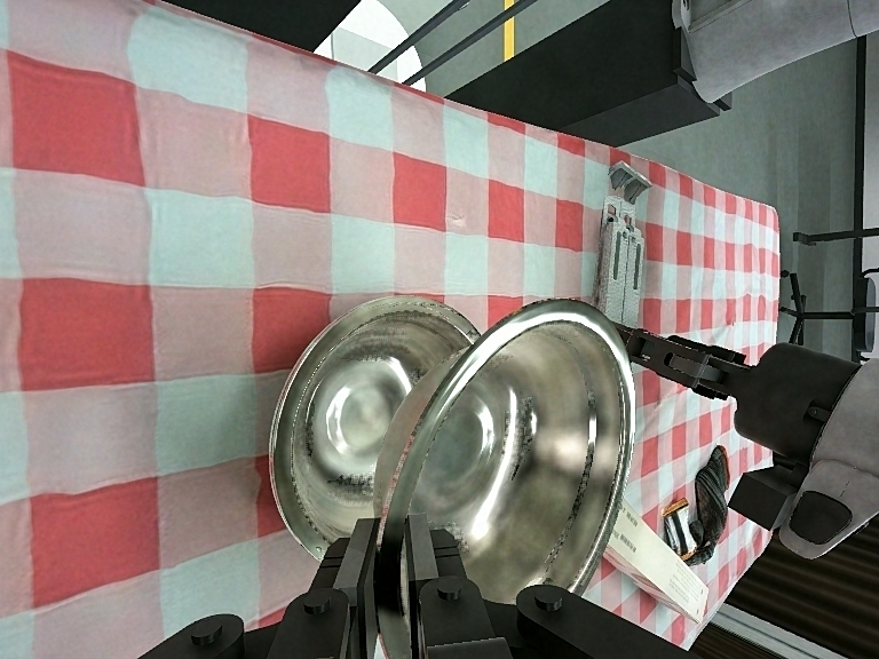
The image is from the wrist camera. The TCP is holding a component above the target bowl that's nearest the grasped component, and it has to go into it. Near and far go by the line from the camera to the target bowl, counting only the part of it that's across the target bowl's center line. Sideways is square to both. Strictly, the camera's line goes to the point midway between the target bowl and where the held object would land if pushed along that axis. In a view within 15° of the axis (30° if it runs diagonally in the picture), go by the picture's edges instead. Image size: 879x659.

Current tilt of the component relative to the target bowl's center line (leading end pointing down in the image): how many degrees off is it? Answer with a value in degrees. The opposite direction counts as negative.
-6
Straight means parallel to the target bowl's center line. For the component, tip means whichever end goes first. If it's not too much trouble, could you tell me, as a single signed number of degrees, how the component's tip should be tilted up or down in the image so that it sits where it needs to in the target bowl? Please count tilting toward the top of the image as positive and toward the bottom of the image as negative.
-6°
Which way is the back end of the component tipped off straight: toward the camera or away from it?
The back end is tipped away from the camera.
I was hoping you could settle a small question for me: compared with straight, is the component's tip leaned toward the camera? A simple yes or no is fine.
Yes
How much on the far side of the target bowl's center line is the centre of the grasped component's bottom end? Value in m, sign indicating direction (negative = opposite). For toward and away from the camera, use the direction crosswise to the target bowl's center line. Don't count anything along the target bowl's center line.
-0.007
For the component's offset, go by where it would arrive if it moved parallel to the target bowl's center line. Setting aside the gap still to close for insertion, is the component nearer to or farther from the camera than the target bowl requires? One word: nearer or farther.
nearer
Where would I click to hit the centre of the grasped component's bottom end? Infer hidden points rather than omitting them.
x=453, y=450
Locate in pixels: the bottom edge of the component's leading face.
x=419, y=536
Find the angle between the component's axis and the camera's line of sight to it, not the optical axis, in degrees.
50
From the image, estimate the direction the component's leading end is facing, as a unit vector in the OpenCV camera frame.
[-0.66, -0.15, 0.73]
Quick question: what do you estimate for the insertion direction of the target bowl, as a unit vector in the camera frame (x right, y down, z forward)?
[-0.64, -0.02, 0.76]
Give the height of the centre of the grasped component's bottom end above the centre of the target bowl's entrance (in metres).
0.039
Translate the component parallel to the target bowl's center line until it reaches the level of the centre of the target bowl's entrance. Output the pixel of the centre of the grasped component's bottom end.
x=399, y=431
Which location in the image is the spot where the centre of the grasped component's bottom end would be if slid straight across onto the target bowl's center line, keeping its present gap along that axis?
x=464, y=452
